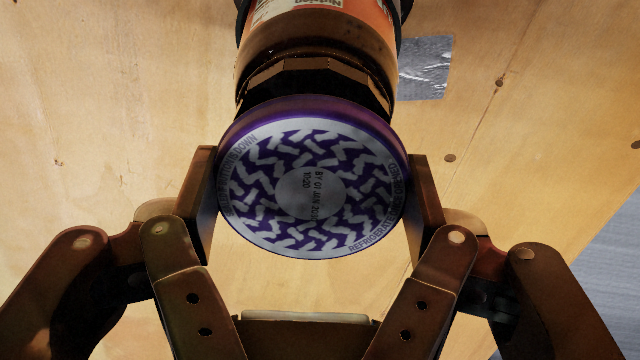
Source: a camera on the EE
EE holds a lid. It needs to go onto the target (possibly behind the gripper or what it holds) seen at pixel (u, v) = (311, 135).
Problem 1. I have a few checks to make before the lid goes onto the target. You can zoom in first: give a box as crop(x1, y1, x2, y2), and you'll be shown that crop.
crop(130, 0, 470, 340)
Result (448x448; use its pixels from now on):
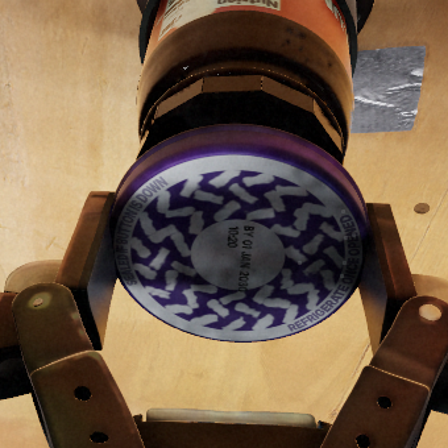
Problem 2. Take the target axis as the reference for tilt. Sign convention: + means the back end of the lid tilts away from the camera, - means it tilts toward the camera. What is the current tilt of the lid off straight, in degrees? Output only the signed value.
-4
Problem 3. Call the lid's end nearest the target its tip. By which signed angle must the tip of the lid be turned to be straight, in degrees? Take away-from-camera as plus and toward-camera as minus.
-4°
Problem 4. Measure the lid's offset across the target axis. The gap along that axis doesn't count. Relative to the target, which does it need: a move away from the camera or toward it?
away
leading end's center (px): [239, 233]
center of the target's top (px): [239, 178]
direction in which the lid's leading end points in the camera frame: [0.03, -0.65, 0.76]
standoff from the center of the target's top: 25.5 mm
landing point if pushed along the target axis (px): [243, 172]
